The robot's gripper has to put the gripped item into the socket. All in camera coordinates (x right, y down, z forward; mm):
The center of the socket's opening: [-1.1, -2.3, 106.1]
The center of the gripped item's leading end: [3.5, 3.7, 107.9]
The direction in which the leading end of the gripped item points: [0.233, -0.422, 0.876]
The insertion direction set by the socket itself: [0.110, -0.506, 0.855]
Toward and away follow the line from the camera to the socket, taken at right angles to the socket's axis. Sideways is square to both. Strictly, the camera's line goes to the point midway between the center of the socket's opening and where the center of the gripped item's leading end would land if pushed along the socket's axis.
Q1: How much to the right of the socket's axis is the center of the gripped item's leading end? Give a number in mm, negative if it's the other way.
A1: +6
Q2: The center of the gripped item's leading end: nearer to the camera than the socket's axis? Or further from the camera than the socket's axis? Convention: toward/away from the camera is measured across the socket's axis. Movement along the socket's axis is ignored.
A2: further
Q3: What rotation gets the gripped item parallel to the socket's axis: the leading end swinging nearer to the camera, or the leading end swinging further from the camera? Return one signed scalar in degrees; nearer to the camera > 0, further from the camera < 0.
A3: +4
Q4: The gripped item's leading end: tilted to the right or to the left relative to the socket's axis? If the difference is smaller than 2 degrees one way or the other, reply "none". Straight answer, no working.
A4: right
